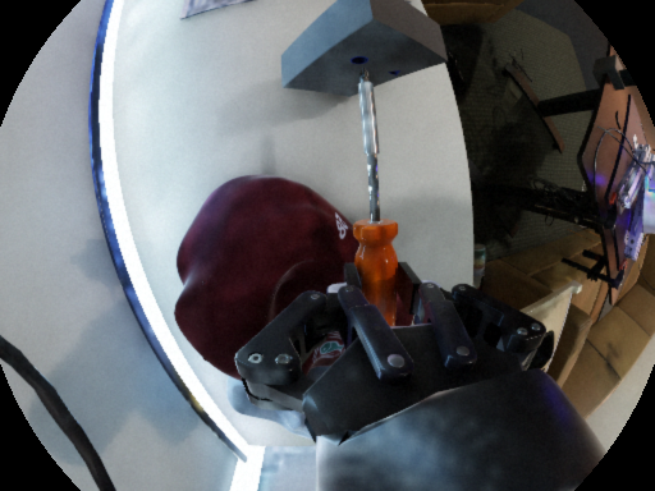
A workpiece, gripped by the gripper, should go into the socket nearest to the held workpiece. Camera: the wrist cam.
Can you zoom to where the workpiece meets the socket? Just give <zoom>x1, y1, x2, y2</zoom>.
<zoom>310, 0, 440, 130</zoom>
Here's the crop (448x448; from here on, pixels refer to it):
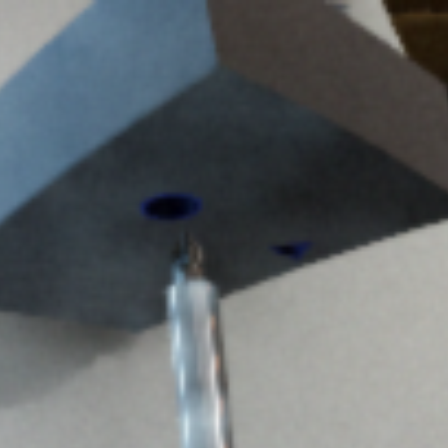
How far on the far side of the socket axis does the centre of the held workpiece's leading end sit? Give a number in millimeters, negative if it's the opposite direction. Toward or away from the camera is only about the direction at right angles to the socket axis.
-1.9
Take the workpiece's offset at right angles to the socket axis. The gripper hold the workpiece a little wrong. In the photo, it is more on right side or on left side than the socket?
Right side
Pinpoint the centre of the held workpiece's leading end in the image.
[184, 233]
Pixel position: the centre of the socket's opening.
[171, 207]
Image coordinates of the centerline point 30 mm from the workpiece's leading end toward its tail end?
[200, 373]
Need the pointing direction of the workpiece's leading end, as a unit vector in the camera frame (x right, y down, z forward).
[-0.08, -0.96, -0.28]
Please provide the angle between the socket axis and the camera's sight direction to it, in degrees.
62°
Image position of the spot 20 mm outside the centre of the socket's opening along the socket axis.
[181, 294]
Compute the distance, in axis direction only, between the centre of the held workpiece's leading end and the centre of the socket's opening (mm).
7.3 mm
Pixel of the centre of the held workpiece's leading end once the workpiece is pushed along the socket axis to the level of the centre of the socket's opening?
[180, 202]
